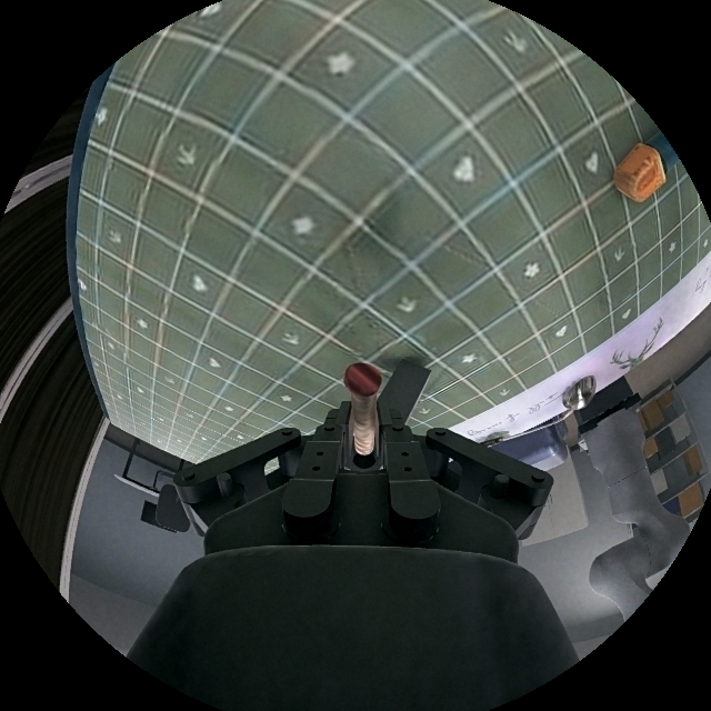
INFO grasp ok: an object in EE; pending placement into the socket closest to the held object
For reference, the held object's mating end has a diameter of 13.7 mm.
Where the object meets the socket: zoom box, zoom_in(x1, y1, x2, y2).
zoom_in(300, 380, 420, 500)
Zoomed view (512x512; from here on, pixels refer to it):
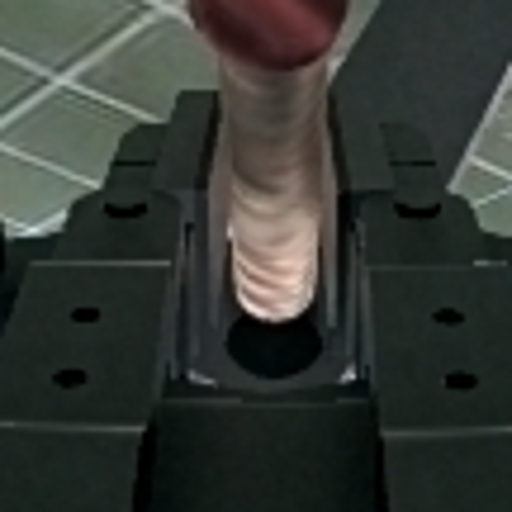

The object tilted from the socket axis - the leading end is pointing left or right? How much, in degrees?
Right, 1°

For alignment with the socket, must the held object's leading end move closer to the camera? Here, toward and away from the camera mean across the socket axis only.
Yes

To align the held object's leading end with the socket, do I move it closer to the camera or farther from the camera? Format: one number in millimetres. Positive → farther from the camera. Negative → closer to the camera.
-5.4

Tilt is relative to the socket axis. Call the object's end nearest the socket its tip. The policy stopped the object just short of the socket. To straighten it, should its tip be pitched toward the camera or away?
Its tip should be pitched away from the camera.

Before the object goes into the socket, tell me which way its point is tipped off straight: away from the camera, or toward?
Toward

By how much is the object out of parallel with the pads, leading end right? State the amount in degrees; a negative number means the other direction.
0
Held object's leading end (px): (275, 286)
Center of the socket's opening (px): (274, 330)
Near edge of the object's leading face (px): (273, 322)
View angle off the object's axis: 24°
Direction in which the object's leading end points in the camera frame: [0.03, 0.70, 0.71]
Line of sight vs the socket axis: 19°

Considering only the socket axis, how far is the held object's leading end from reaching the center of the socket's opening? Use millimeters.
Unclear at this size: probably 0 to 13 mm. A closer look would settle it.
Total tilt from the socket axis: 3°
